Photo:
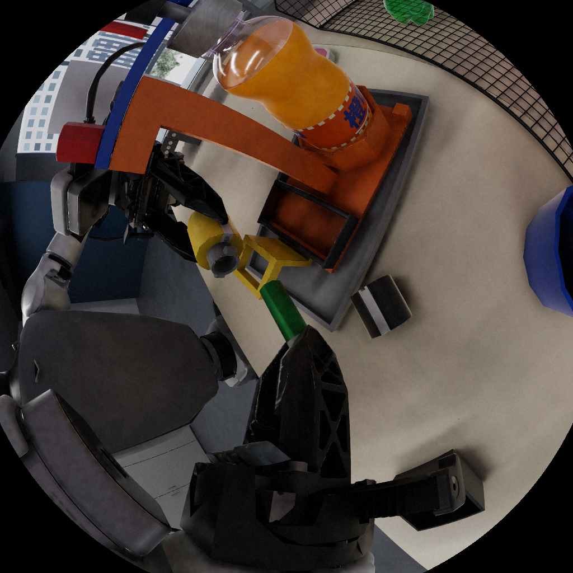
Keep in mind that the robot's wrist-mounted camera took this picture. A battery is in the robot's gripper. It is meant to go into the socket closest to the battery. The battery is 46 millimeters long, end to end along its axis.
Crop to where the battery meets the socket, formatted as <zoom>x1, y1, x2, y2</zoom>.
<zoom>170, 210, 340, 380</zoom>
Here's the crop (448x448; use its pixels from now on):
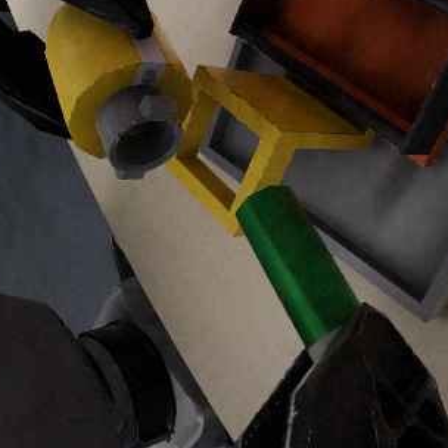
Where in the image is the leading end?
(262, 203)
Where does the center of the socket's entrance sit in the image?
(146, 146)
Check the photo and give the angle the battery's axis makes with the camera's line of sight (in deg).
61
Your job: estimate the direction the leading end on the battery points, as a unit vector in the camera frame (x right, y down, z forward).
[-0.46, -0.76, 0.45]
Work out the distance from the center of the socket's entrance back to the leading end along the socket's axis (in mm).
26.8
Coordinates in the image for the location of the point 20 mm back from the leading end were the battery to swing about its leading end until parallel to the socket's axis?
(303, 273)
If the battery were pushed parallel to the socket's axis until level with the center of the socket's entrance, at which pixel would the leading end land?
(217, 122)
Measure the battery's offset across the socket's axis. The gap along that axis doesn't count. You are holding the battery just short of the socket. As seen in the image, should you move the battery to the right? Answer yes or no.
No
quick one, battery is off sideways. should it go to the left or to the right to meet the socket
to the left
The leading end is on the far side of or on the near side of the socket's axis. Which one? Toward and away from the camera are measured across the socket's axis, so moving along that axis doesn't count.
Far side
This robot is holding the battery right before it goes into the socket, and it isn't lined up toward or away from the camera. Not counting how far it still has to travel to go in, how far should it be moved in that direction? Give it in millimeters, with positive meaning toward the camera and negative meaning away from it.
+4.4 mm
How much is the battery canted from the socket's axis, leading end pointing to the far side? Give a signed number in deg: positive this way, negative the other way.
0
